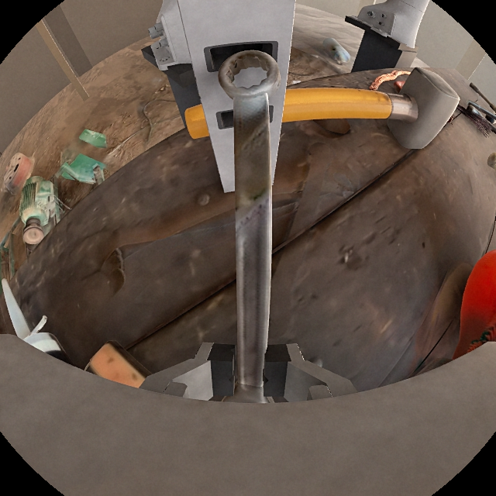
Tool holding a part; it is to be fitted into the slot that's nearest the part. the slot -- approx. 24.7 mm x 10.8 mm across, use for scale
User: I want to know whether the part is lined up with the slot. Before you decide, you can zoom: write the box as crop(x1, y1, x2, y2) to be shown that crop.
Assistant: crop(140, 0, 410, 270)
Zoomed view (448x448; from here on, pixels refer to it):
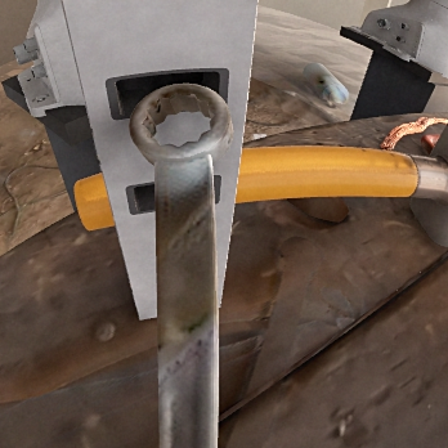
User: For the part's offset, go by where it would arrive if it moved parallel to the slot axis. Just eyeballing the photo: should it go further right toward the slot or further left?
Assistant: It should go further left.
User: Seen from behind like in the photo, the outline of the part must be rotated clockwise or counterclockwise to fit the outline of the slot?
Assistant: clockwise
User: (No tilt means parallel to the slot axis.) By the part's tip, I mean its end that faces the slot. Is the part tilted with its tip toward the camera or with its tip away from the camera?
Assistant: It's tilted 23° with its tip toward the camera.
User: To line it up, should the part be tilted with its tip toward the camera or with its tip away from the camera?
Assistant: Tilt it 23° with its tip away from the camera.
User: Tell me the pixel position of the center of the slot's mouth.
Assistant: (169,92)
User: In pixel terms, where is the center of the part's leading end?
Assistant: (179,92)
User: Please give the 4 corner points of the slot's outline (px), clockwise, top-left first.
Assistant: (114,80), (220,71), (218,106), (120,116)
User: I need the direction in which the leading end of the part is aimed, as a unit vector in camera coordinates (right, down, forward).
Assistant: [0.00, -0.98, -0.21]
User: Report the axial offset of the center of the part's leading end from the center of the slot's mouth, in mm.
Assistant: 4 mm
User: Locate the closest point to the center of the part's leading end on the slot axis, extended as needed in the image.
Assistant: (171,98)
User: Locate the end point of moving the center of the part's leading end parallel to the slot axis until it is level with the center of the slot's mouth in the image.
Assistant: (176,85)
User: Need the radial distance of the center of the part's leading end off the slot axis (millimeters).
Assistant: 2 mm
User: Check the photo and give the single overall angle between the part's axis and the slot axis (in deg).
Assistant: 29 degrees
